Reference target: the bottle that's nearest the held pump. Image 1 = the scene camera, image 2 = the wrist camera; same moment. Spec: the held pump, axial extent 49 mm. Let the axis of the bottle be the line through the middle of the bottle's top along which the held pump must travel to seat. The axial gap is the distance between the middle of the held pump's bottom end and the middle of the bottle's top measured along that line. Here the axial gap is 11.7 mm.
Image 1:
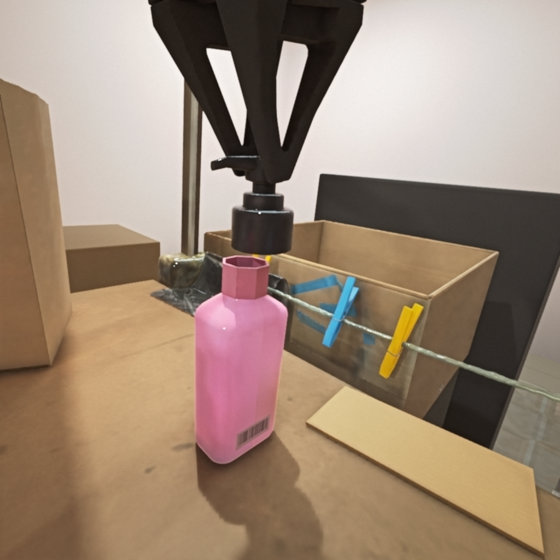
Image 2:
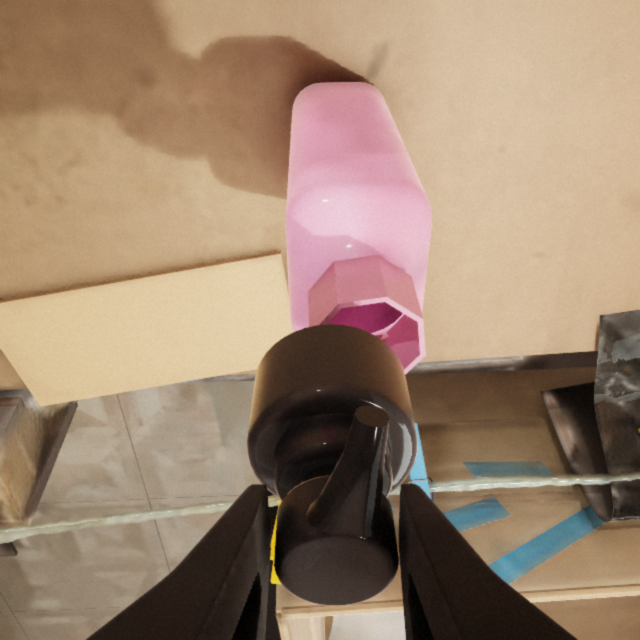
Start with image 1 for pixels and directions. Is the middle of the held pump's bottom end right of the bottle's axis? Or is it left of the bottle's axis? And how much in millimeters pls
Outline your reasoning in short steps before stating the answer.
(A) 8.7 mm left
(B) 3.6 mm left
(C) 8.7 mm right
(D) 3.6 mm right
Leading end at (261, 246), bottle at (245, 261)
Gap along the axis ≈ 11.7 mm
Pushed straight on, it lands at (260, 265)
Its miss has a component of 14.4 px right
Scale that way ≈ 1.66 px/mm
Offset = 14.4 / 1.66 = 8.7 mm
Final answer: C
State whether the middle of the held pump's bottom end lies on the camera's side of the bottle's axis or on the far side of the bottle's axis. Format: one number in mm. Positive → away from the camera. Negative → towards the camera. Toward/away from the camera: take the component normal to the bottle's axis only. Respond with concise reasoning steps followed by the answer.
Image 1: leading end at (261, 246), bottle at (245, 261)
Image 2: leading end at (330, 387), bottle at (368, 345)
Let g be the gap along the axis, d the offset away from image 1's camera, and s the offset to the right in image 1
s ≈ 8.7 mm
In image 1 it looks 9.8 mm out along the axis: 0.97 g + 0.26 d - 0.01 s = 9.8
In image 2 it looks -10.2 mm across the axis (right is positive): 0.64 d - 0.77 s = -10.2
Solving: g = 11.7 mm, d = -5.5 mm
Final answer: -5.5
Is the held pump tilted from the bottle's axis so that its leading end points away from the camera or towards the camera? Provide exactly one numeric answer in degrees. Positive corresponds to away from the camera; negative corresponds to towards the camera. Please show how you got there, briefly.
If it were straight, the held pump would be seen about 78° from end-on
It's seen about 74° from end-on
Its tail end leans 78 - 74 = 4° towards the camera, so its leading end points away from the camera
Final answer: 4
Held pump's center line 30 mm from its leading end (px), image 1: (263, 193)
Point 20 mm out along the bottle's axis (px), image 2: (376, 402)
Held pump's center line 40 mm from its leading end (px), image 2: (335, 527)
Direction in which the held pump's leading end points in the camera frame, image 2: [-0.01, -0.54, 0.84]
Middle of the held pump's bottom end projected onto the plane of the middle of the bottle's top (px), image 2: (328, 355)
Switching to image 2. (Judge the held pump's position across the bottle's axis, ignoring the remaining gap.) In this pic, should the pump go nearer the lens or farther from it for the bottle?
Nearer
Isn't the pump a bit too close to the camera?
No
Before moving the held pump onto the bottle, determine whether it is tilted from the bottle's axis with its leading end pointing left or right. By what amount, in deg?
Right, 1°
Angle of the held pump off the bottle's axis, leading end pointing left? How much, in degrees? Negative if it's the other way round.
-1
